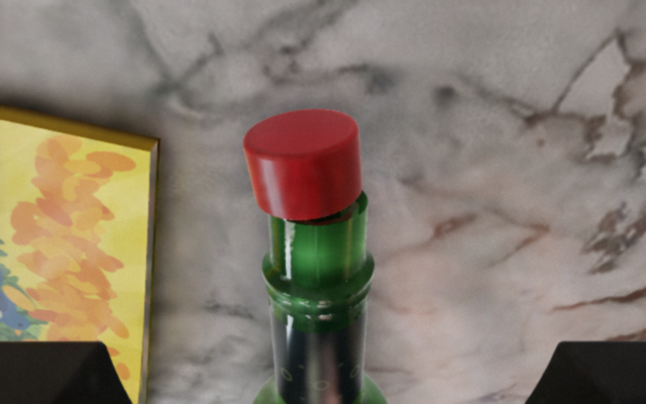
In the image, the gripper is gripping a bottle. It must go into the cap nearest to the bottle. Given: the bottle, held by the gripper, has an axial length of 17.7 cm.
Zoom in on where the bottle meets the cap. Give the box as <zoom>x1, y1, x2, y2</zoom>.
<zoom>170, 74, 500, 404</zoom>
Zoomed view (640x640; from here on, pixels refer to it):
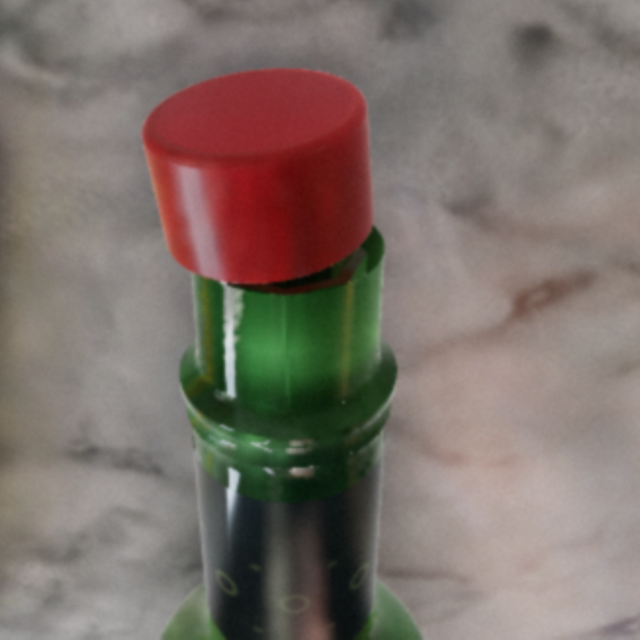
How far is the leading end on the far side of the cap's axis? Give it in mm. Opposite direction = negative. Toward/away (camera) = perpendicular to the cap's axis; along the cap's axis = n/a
0.2
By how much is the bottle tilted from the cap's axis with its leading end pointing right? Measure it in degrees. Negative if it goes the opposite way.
6.4
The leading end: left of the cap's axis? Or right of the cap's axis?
Right
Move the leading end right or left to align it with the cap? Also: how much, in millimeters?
1.6 mm left
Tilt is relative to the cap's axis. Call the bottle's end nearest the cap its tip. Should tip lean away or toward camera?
toward
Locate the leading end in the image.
[287, 243]
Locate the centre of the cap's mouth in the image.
[270, 222]
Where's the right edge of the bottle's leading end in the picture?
[383, 238]
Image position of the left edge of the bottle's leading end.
[189, 247]
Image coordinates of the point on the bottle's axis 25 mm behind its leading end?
[289, 412]
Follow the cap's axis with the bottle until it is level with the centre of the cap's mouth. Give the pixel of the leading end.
[283, 219]
